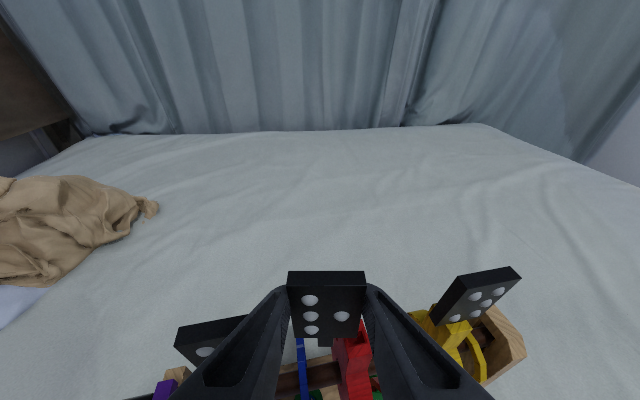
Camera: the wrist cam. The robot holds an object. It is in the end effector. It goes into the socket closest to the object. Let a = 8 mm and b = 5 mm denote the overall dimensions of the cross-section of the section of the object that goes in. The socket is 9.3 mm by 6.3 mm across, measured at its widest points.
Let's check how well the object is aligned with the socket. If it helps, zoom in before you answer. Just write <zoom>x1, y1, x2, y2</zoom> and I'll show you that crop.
<zoom>280, 270, 410, 400</zoom>
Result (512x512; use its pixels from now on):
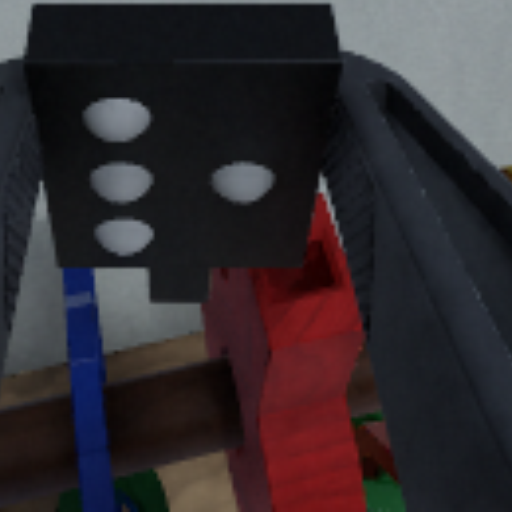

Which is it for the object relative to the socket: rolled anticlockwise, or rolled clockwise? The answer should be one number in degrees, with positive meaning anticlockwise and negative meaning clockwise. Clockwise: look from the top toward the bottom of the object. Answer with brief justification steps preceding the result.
Across its bottom, its midline runs from (152, 291) to (204, 291)
Matched to the socket, that would run from (153, 296) to (204, 285)
So it's rolled about 11° clockwise
Answer: -11

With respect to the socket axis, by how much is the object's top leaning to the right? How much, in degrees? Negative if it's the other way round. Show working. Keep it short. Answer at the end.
Bottom at (178, 291)
50 mm back along its center line: (181, 74)
If it were straight, that would be at (186, 76)
The difference has a component of 5.4 px to the left
At about 9.91 px/mm, that's 5.4 / 9.91 = 0.5 mm
Its top leans asin(0.5 / 50) = 1° that way, so its bottom points to the right
Answer: -1

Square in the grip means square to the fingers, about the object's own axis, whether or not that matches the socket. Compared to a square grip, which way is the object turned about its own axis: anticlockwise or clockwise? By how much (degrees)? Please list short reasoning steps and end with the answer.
Across its bottom, its midline runs from (152, 291) to (204, 291)
Square in the fingers, that would run from (152, 290) to (204, 291)
So it's rolled about 0°
Answer: 0°

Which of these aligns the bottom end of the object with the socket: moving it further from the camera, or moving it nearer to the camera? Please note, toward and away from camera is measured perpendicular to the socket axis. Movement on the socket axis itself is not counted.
further

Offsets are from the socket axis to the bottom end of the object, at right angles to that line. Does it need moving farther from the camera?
Yes.

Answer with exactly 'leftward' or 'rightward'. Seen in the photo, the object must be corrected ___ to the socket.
rightward

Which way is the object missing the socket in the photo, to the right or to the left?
It's missing it to the left.

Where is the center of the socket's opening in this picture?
(298, 265)

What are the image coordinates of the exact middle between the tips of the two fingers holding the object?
(180, 101)

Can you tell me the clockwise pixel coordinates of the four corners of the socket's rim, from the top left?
(257, 246), (323, 231), (341, 284), (271, 300)

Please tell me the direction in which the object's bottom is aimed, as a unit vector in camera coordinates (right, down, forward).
[0.01, 0.82, 0.57]

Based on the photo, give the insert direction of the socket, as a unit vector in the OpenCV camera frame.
[0.00, 0.82, 0.58]

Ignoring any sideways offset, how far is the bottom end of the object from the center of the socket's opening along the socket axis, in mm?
3.1 mm

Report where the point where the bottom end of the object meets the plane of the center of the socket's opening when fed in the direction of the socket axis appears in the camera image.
(178, 301)
